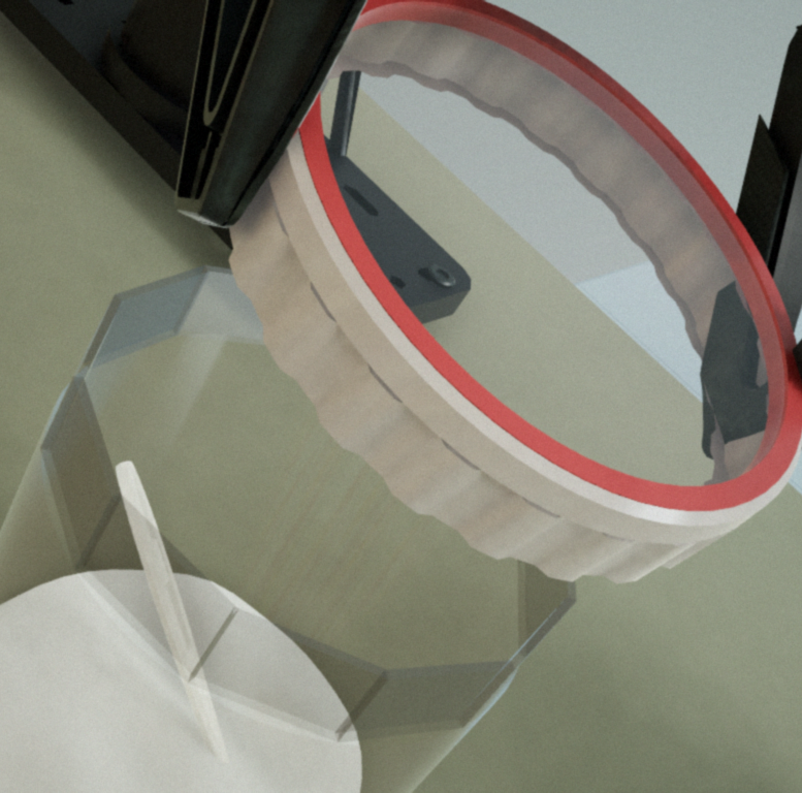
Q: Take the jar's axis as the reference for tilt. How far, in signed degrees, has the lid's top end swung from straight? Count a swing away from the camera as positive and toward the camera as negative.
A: -9°
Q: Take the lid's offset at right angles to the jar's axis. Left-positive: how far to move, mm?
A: 6.1 mm
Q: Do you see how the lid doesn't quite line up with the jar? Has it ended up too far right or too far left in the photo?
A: It's ended up too far right.
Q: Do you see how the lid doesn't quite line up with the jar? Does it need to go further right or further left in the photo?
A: It needs to go further left.
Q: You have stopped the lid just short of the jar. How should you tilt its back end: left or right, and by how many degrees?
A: Left, 10°
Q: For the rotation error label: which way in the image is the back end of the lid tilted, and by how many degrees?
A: Right, 10°
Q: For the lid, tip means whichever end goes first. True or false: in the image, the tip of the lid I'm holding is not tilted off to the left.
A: False
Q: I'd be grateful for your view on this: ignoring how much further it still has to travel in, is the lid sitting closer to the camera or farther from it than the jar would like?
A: farther
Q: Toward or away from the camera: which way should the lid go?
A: Toward the camera
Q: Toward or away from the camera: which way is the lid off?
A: Away from the camera
